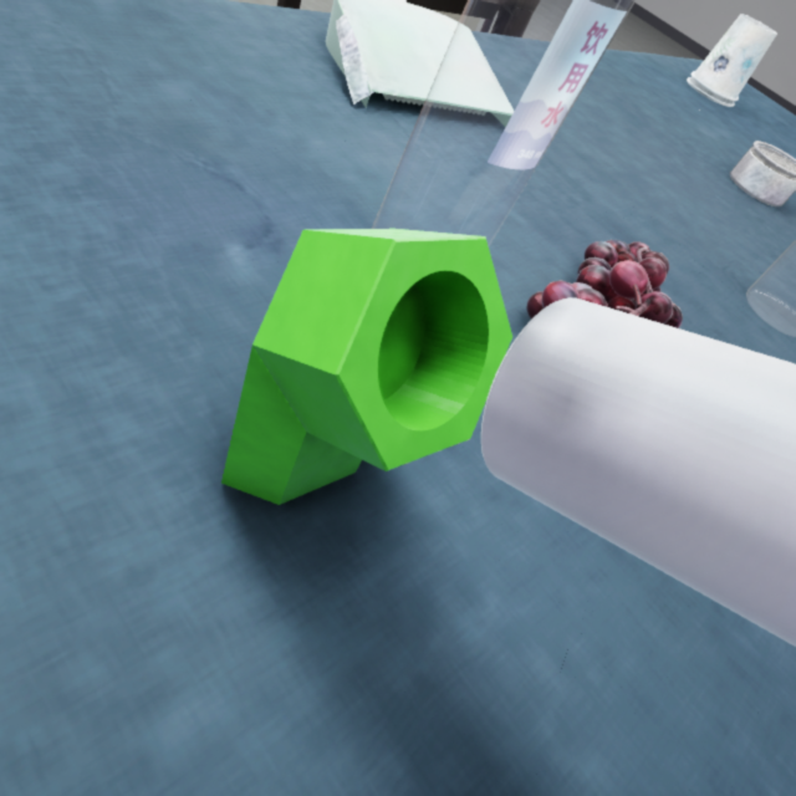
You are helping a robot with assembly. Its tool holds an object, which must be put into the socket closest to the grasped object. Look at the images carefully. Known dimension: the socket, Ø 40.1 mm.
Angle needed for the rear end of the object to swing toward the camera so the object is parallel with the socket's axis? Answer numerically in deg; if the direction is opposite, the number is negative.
+3
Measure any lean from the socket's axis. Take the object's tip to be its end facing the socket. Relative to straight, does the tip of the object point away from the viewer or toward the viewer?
toward
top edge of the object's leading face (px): [578, 299]
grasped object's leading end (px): [540, 391]
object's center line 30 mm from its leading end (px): [689, 455]
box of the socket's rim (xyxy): [378, 270, 488, 430]
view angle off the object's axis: 64°
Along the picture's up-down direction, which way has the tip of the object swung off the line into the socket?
Upward
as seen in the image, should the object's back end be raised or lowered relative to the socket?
it should be raised.
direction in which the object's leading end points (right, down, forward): [-0.70, -0.37, 0.62]
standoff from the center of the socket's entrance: 34.0 mm
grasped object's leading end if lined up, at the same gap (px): [558, 385]
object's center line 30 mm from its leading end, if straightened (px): [694, 435]
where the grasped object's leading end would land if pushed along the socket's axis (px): [418, 356]
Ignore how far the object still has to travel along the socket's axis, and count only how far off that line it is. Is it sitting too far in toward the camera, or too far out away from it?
Too far in toward the camera
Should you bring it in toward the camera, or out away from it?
Out away from it
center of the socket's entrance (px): [438, 353]
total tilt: 7°
